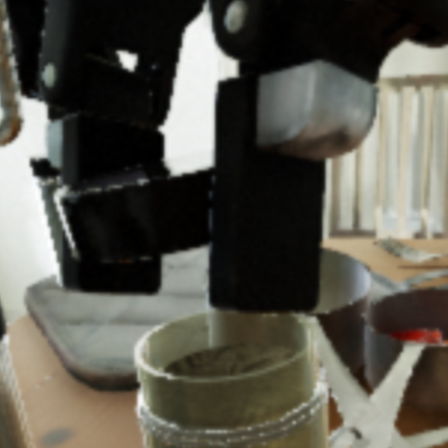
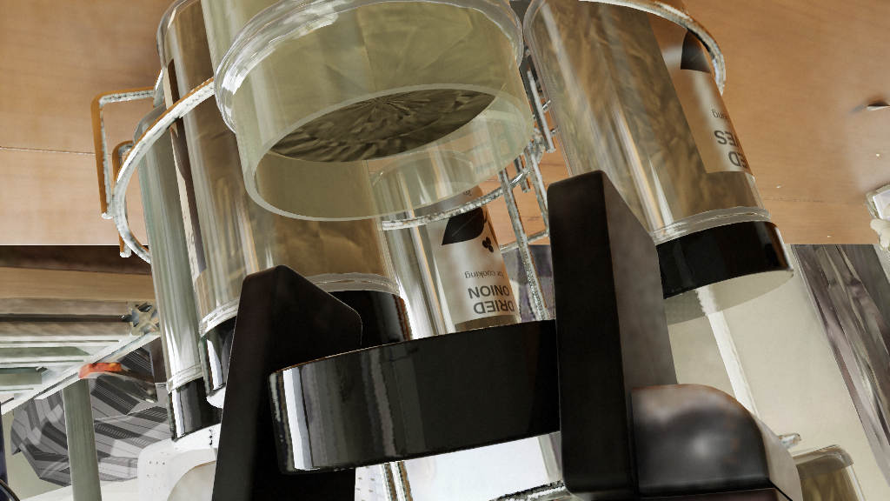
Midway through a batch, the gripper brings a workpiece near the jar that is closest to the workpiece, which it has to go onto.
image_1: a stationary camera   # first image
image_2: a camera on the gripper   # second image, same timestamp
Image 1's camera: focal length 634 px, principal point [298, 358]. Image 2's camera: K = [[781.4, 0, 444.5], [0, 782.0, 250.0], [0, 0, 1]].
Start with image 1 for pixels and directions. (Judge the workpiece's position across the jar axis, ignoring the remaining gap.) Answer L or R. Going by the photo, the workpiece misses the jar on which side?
L

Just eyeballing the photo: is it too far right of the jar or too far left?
It's too far left.

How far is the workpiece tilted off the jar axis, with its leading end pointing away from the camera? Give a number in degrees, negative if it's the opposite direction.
-3

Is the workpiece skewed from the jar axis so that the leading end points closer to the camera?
yes

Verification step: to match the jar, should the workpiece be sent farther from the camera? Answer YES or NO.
YES

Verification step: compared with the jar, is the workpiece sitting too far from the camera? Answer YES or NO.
NO

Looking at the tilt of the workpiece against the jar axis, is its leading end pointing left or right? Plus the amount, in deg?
right, 7 deg
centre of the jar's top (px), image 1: [226, 339]
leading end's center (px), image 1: [186, 227]
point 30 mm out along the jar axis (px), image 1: [208, 203]
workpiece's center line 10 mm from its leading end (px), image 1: [173, 177]
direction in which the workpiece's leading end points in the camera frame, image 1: [0.19, 0.90, 0.39]
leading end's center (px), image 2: [437, 349]
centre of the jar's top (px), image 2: [393, 162]
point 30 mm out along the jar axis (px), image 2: [444, 374]
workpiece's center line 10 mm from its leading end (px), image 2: [449, 424]
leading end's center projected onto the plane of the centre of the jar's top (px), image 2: [395, 177]
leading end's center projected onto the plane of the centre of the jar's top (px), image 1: [203, 343]

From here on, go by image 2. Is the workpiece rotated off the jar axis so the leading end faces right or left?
right
